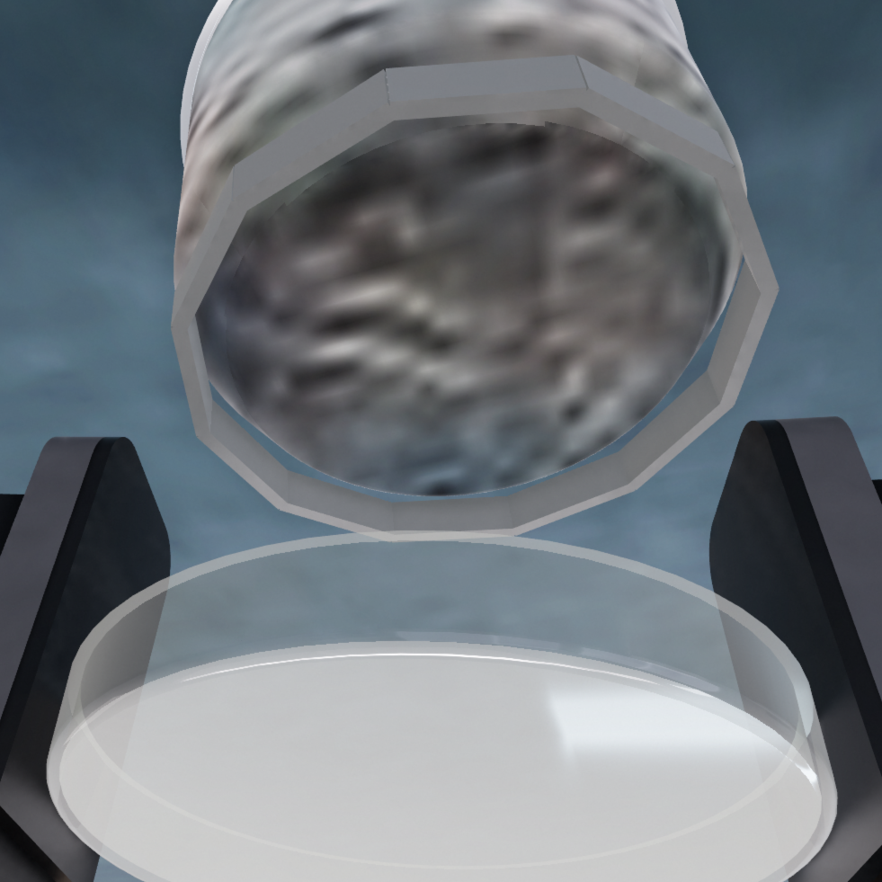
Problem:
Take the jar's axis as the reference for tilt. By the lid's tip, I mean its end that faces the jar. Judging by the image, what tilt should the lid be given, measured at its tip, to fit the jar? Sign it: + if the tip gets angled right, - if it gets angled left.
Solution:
-5°

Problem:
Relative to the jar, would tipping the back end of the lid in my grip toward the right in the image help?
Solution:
Yes

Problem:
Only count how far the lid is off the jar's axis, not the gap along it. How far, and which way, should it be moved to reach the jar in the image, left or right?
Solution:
7.6 mm right

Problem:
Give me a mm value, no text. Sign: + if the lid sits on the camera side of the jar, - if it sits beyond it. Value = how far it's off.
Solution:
-13.8
